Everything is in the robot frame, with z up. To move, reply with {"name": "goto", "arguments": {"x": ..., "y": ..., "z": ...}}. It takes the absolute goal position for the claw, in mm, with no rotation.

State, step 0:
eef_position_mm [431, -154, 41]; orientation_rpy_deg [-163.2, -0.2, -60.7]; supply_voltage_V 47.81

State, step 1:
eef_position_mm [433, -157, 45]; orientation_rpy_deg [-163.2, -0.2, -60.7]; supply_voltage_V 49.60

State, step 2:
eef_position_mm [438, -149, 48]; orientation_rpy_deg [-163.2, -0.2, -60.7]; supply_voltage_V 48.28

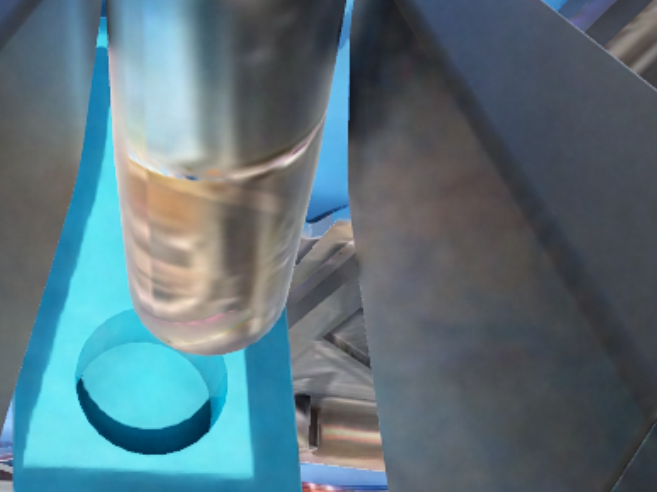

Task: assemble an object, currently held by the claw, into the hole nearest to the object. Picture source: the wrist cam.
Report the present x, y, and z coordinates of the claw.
[438, -149, 48]
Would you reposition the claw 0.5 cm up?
{"name": "goto", "arguments": {"x": 438, "y": -149, "z": 53}}
